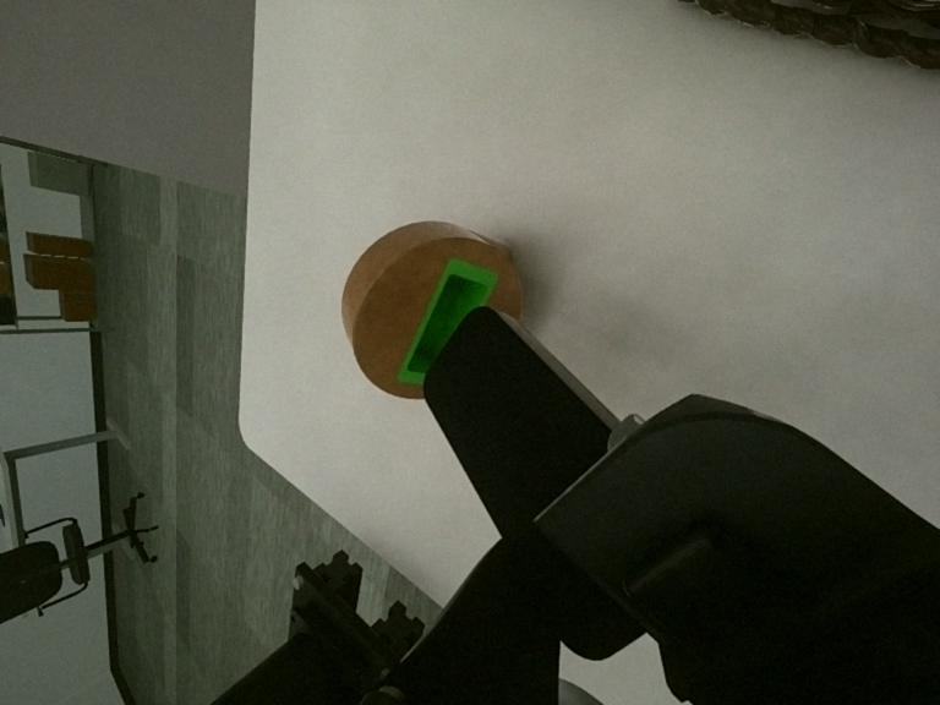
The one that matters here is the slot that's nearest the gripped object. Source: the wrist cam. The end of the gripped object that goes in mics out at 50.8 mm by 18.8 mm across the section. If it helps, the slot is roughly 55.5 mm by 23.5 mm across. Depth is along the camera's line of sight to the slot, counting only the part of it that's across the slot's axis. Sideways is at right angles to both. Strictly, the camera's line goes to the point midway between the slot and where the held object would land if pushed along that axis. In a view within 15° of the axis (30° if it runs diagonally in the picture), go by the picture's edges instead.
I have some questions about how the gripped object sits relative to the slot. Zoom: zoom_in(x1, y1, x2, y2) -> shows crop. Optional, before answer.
zoom_in(270, 130, 620, 480)
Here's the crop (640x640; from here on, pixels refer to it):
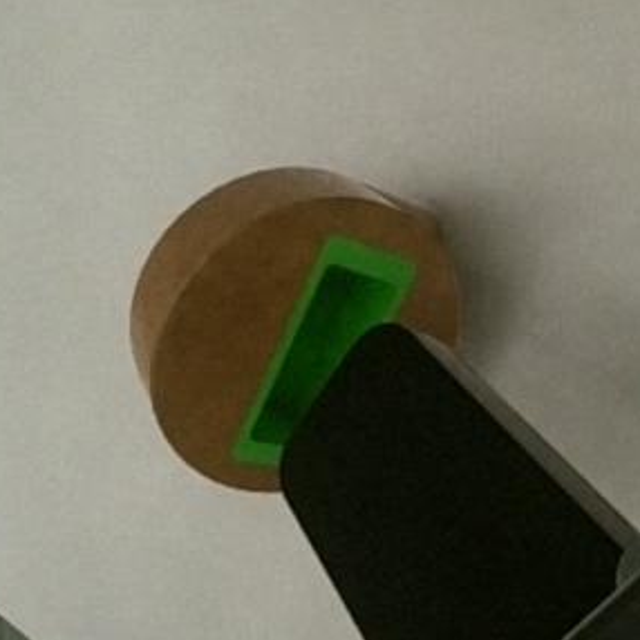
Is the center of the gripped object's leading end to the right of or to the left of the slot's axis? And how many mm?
left, 0.4 mm
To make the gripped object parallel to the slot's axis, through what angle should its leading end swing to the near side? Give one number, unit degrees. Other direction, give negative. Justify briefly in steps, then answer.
Leading end at (345, 396)
50 mm back along its center line: (461, 550)
If it were straight, that would be at (458, 536)
The difference has a component of 14.1 px to the far side
At about 2.75 px/mm, that's 14.1 / 2.75 = 5.1 mm
Its rear end leans asin(5.1 / 50) = 6° that way, so its leading end points to the near side
Final answer: -6
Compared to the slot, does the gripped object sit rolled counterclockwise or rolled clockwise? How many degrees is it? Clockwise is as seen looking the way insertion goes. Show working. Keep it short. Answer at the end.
Across its leading end, its midline runs from (303, 454) to (390, 332)
Matched to the slot, that would run from (311, 455) to (383, 330)
So it's rolled about 8° clockwise
Final answer: clockwise, 8°
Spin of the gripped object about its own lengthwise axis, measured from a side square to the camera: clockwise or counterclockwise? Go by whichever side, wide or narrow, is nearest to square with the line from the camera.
counterclockwise
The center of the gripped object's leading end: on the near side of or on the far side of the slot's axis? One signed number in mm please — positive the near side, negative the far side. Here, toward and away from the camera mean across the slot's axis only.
5.3
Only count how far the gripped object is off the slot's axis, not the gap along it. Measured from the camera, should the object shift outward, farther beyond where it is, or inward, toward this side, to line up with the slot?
Outward
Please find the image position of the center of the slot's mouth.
(321, 364)
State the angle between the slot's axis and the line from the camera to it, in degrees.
39°
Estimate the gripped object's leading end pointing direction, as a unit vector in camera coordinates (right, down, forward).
[-0.47, -0.61, 0.64]
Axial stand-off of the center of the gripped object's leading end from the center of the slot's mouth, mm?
21.5 mm
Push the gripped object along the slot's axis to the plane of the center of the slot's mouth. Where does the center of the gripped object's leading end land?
(311, 354)
